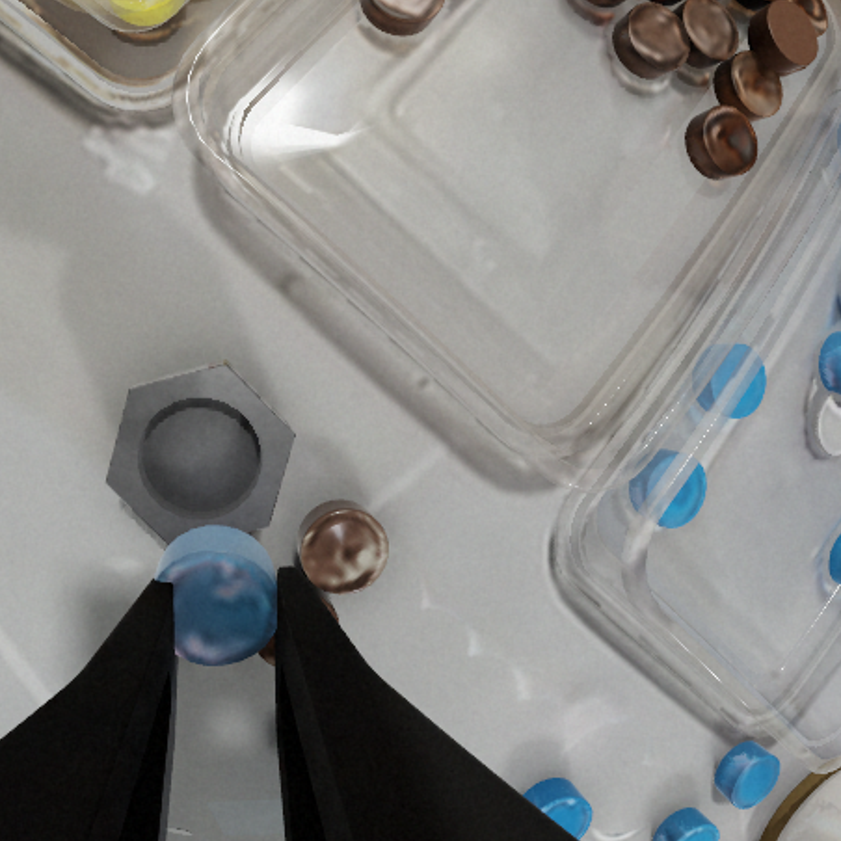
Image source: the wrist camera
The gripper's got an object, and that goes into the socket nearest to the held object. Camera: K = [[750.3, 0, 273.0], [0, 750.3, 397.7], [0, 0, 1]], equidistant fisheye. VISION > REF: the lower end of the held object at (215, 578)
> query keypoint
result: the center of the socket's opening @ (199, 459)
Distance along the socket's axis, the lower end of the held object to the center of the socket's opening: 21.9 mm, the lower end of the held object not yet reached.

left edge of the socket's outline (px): (137, 459)
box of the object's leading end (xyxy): [156, 523, 275, 630]
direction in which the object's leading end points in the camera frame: [-0.05, -0.19, 0.98]
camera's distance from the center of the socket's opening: 14.0 cm
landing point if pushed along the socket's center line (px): (217, 542)
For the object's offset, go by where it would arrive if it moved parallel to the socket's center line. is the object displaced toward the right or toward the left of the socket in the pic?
toward the right
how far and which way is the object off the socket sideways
3 mm right
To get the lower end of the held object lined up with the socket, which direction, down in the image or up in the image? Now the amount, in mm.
16 mm up
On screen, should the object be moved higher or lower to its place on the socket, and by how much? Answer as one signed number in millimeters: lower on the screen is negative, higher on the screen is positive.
+16 mm
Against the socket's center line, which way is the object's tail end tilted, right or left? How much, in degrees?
1° left
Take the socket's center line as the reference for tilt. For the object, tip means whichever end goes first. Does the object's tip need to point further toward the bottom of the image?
Yes
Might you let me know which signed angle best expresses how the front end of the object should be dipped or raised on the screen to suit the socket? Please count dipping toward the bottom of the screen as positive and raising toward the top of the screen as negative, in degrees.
+6°
